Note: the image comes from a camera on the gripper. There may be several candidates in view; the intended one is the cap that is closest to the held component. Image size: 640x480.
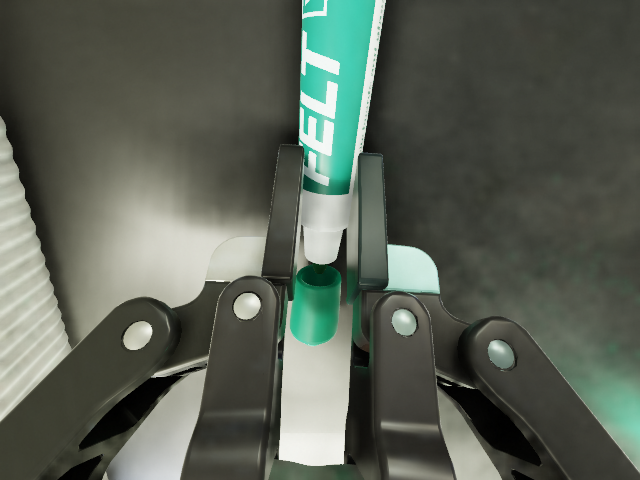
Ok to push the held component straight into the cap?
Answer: No. Swing the held component's back end 5.0° farther from the camera, pivoting on its leading end. Move the held component 1.5 mm closer to the camera. Then guide it straight in.
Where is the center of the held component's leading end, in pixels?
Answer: (319, 271)
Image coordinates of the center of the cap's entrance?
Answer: (319, 275)
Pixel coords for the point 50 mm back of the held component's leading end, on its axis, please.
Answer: (332, 121)
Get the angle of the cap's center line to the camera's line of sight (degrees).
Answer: 57.4°
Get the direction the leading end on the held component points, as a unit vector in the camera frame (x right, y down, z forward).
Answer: [-0.07, 0.86, 0.50]
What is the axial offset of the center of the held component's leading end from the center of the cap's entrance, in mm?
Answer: 0.5 mm
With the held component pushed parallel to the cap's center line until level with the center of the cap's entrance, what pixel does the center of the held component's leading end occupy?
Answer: (319, 273)
